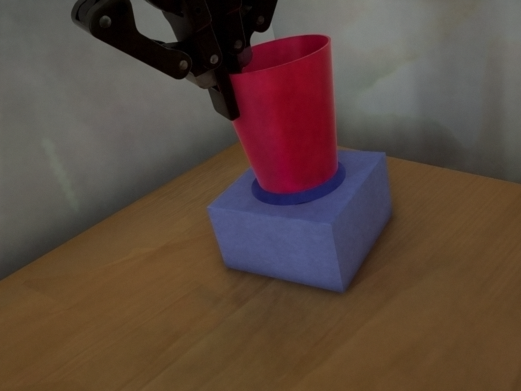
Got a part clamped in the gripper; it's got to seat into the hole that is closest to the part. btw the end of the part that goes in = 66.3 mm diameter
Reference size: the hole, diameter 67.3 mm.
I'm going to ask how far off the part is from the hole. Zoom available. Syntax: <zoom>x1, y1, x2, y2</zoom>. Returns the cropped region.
<zoom>190, 0, 440, 250</zoom>
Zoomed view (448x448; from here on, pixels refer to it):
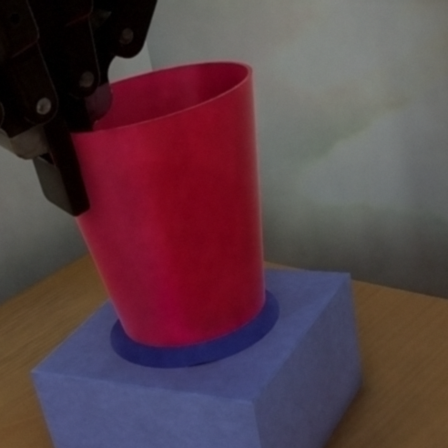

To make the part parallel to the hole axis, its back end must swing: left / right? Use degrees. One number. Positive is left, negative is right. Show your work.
Leading end at (193, 310)
50 mm back along its center line: (164, 190)
If it were straight, that would be at (168, 191)
The difference has a component of 3.0 px left
At about 2.75 px/mm, that's 3.0 / 2.75 = 1.1 mm
Its back end leans asin(1.1 / 50) = 1° that way, so its leading end points right
=> -1

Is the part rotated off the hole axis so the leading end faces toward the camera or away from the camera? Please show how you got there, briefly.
If it were straight, the part would be seen about 62° from end-on
It's seen about 65° from end-on
Its back end leans 65 - 62 = 3° away from the camera, so its leading end points toward the camera
=> Toward

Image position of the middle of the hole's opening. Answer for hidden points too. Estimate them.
(193, 320)

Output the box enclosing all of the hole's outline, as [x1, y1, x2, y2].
[110, 280, 279, 368]

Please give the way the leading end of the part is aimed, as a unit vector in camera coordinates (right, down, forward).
[0.24, 0.86, 0.45]

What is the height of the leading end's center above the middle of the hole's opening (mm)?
4.0 mm

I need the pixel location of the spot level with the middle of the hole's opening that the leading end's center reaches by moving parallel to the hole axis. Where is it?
(195, 319)
